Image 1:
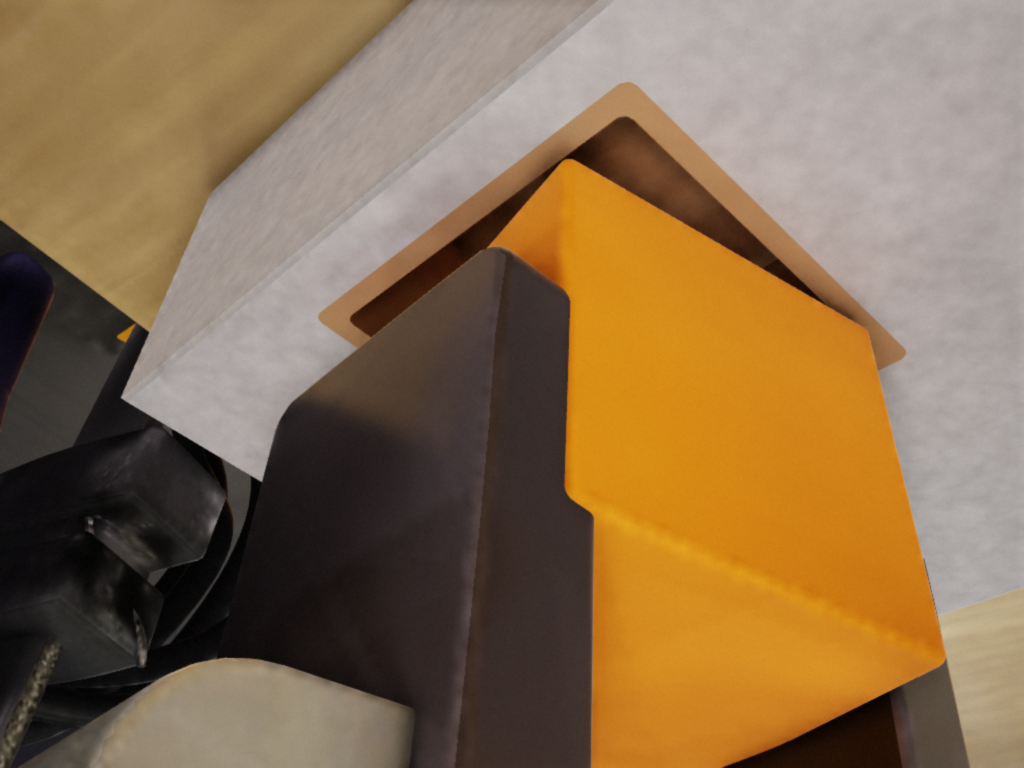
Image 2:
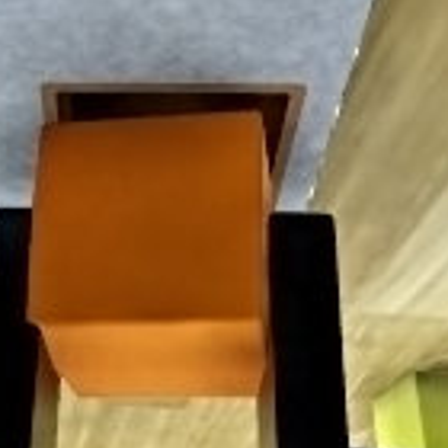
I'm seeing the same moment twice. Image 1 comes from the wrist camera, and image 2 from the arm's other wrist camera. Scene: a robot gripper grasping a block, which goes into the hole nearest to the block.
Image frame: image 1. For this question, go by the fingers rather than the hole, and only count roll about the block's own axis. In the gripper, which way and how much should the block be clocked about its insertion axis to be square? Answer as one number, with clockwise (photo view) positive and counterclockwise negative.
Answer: 9°
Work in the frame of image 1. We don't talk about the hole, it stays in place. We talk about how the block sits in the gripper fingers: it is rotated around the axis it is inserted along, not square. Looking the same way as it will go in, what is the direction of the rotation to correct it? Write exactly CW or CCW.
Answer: CW
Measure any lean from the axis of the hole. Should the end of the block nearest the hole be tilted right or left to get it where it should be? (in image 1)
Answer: right
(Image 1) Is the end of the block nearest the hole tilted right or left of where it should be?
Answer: left
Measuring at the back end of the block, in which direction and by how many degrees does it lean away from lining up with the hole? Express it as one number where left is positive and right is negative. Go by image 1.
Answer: -4°
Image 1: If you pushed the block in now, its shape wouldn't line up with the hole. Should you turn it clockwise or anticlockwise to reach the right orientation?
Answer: Turn it clockwise.
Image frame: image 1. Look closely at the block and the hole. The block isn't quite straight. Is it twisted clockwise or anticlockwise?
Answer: anticlockwise
